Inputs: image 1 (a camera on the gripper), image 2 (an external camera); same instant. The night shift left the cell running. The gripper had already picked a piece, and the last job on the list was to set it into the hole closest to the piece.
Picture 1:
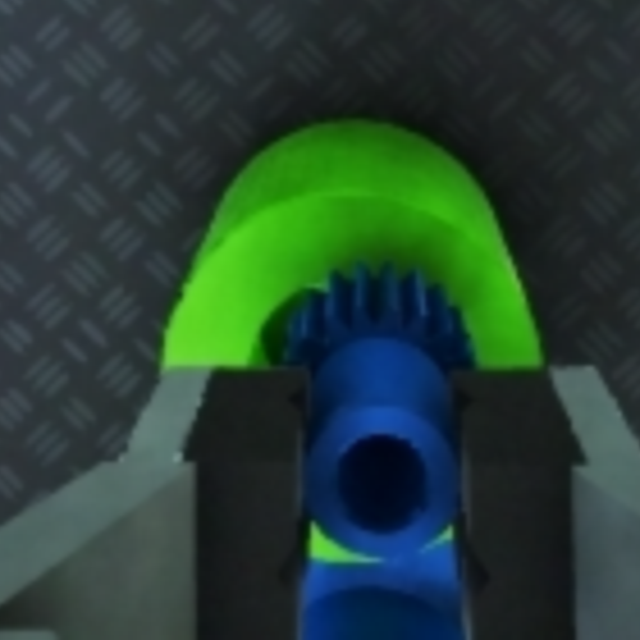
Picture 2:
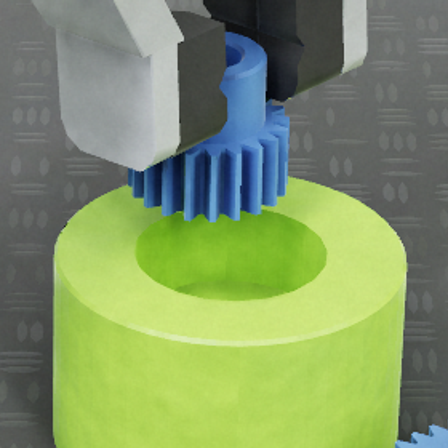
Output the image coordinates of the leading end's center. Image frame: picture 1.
(377, 351)

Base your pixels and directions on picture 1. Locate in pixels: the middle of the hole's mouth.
(351, 380)

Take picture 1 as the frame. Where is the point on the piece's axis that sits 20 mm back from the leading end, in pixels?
(381, 480)

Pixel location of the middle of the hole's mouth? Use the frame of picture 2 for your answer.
(230, 252)

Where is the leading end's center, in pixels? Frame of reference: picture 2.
(207, 184)

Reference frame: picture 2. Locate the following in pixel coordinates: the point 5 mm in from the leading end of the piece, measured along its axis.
(208, 152)

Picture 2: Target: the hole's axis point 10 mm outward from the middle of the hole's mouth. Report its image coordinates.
(232, 188)

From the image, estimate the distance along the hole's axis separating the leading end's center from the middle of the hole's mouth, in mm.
6.4 mm

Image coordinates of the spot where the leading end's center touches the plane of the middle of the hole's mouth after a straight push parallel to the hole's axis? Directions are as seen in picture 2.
(206, 224)

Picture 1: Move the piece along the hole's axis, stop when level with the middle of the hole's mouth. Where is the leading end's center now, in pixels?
(377, 320)

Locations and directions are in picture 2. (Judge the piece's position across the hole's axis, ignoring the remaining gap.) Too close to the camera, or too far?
Too far.

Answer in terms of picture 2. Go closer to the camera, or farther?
Closer.

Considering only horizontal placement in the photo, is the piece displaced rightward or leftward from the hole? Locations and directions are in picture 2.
It's displaced leftward.

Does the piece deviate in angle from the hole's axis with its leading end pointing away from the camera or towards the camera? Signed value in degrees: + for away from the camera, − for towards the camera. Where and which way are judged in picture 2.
0

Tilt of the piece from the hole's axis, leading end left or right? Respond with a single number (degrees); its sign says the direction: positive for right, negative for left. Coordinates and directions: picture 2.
0

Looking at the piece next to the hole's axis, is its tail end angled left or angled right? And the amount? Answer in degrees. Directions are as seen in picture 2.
0°

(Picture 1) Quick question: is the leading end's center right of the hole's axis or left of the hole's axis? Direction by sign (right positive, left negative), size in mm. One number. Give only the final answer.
3.3

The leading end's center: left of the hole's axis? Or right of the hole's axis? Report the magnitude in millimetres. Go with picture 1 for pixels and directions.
Right, 3.3 mm
